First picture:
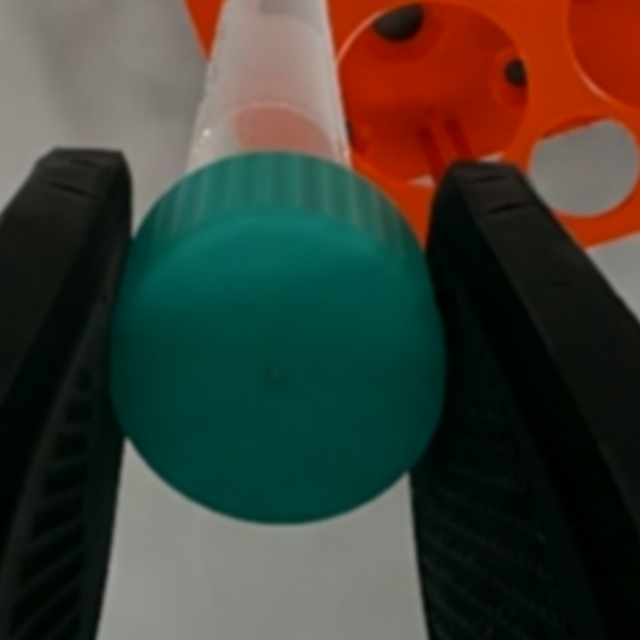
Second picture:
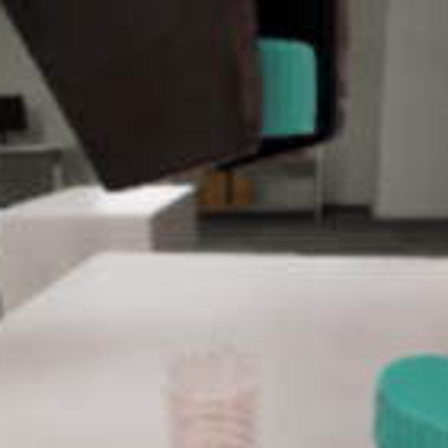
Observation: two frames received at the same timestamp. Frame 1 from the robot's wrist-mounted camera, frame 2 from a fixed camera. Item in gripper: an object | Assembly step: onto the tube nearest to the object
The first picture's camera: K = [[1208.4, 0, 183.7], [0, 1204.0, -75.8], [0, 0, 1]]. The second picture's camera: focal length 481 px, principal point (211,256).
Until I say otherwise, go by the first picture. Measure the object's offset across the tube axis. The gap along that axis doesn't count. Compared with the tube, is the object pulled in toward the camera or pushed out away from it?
Pulled in

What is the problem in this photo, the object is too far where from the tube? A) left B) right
B
